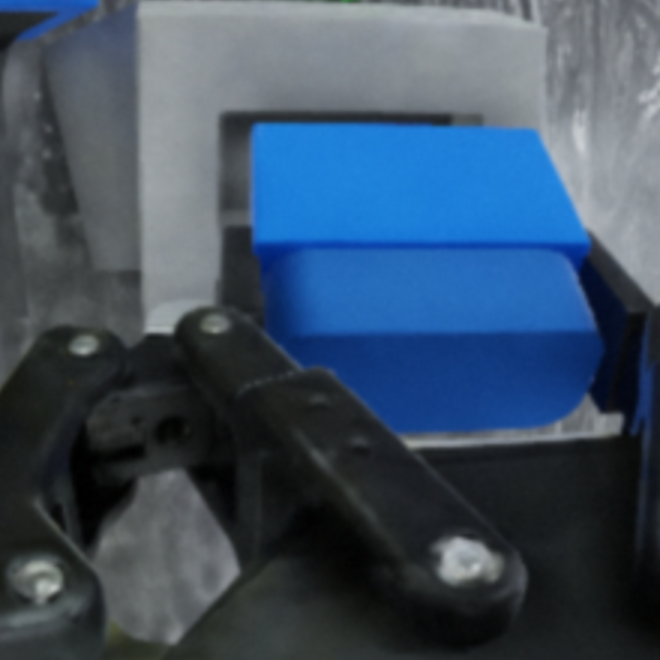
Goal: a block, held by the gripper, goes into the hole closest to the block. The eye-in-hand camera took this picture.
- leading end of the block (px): [392, 182]
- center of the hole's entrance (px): [352, 177]
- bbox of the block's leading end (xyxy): [250, 122, 539, 236]
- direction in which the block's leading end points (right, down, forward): [-0.01, -0.66, 0.75]
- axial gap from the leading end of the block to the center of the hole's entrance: 13.0 mm
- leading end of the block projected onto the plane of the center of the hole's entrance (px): [377, 165]
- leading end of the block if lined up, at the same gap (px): [365, 195]
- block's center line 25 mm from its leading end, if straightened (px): [424, 222]

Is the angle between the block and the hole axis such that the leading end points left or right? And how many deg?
5° right

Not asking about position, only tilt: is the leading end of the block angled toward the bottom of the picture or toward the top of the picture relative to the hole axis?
up

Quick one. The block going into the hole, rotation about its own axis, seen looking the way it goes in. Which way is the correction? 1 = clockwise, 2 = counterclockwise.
1

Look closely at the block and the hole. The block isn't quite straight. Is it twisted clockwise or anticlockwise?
anticlockwise

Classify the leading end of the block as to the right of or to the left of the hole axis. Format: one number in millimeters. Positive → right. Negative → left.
6.1

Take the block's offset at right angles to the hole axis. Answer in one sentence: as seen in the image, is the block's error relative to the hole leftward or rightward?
Its error is rightward.

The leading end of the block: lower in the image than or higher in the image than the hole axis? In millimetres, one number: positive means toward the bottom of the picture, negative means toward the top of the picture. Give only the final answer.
-2.9

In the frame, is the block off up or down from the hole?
up

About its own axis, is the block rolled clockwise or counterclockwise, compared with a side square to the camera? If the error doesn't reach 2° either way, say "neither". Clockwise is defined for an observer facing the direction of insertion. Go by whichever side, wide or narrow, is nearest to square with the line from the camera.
clockwise
